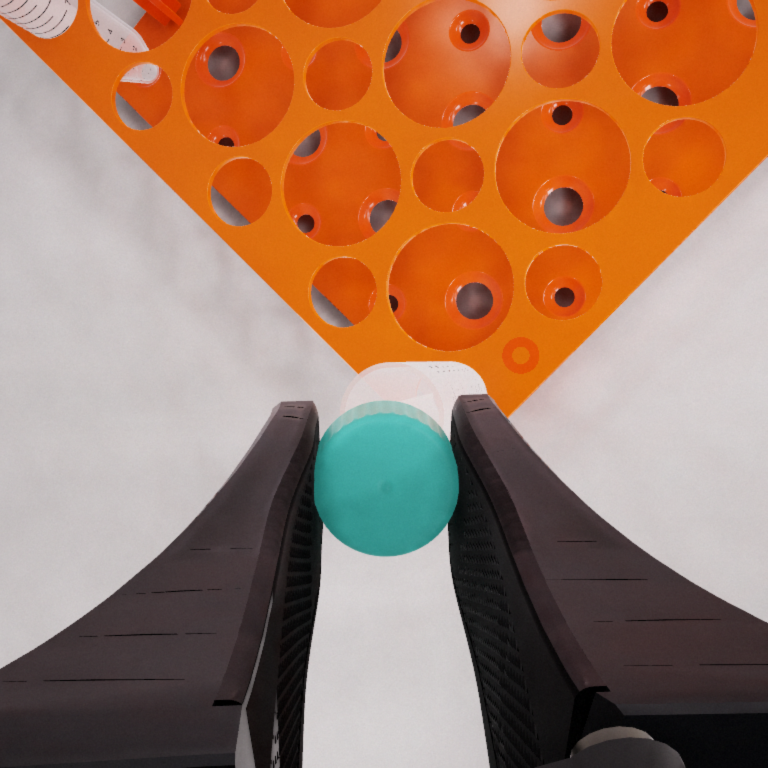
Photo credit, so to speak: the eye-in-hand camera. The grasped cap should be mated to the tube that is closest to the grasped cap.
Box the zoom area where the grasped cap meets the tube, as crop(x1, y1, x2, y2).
crop(200, 280, 520, 600)
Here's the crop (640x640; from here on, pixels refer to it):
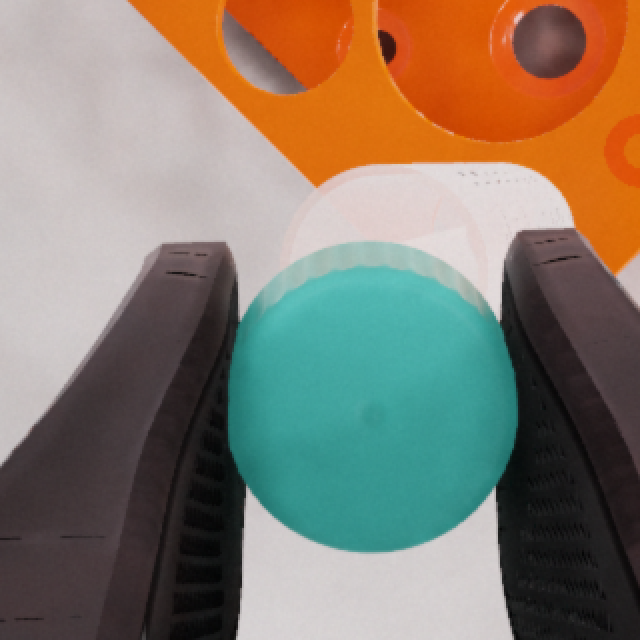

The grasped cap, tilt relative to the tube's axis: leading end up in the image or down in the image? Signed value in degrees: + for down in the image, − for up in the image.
-4

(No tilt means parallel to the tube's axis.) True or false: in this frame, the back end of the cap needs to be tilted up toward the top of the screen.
True

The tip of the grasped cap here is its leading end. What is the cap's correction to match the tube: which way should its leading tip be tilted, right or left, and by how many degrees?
Right, 14 degrees

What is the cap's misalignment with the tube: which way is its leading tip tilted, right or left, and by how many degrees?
Left, 14 degrees

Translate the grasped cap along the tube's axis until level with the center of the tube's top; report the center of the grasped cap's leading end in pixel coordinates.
(387, 368)

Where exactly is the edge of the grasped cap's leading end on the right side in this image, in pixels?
(511, 377)

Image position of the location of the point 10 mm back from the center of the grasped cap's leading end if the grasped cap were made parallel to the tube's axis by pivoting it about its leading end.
(335, 402)

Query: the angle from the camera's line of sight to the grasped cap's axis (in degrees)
13°

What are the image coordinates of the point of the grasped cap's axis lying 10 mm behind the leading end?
(372, 412)

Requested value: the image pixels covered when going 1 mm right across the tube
12.4

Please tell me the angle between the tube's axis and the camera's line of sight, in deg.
14°

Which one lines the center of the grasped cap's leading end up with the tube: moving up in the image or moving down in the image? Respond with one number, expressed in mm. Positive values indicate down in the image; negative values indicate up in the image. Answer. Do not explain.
-7.7

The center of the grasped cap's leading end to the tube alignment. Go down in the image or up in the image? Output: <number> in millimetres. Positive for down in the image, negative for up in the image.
-7.7

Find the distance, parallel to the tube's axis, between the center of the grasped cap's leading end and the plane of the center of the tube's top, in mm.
Unclear when looking along the axis: about 0 to 9 mm. A look from the side would help.

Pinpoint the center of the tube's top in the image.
(382, 271)

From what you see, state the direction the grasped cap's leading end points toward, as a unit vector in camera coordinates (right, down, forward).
[-0.02, -0.11, 0.99]

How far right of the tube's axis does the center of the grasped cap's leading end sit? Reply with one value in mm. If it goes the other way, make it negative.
0.4

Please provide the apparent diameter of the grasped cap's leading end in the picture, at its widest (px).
284 px

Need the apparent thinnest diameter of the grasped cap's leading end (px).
276 px

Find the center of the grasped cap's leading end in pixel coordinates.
(369, 380)
